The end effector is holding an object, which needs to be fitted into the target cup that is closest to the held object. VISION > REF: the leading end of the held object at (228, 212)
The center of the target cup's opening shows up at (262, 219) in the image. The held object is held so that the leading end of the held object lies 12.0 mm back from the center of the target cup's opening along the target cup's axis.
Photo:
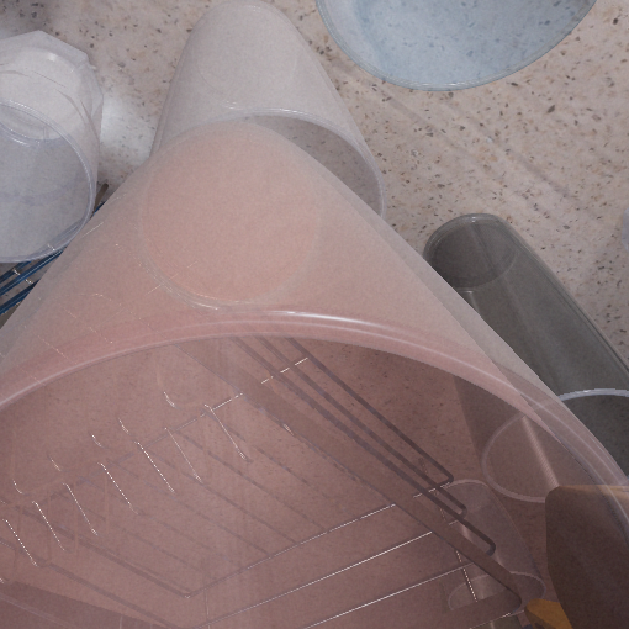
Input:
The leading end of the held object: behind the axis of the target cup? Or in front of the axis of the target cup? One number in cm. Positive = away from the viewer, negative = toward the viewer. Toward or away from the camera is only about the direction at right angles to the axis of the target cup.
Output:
-1.32
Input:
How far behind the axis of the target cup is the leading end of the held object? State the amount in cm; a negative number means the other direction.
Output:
-1.32
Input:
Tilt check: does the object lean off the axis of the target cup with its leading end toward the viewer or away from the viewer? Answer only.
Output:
away
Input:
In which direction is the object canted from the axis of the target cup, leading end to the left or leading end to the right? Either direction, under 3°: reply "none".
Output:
none
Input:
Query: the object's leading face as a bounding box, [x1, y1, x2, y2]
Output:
[133, 119, 323, 299]
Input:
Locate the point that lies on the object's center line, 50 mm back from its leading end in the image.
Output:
(232, 285)
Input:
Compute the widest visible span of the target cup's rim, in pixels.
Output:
235 px
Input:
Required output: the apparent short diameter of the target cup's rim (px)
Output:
186 px
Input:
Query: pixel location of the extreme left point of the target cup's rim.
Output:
(145, 229)
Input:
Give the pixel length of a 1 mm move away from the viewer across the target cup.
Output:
2.4
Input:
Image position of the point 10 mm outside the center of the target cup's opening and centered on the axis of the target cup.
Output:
(265, 238)
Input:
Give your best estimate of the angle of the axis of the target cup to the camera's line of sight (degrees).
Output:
38°
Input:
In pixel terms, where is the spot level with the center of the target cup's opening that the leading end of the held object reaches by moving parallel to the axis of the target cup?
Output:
(227, 190)
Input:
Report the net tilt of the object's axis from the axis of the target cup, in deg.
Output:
17°
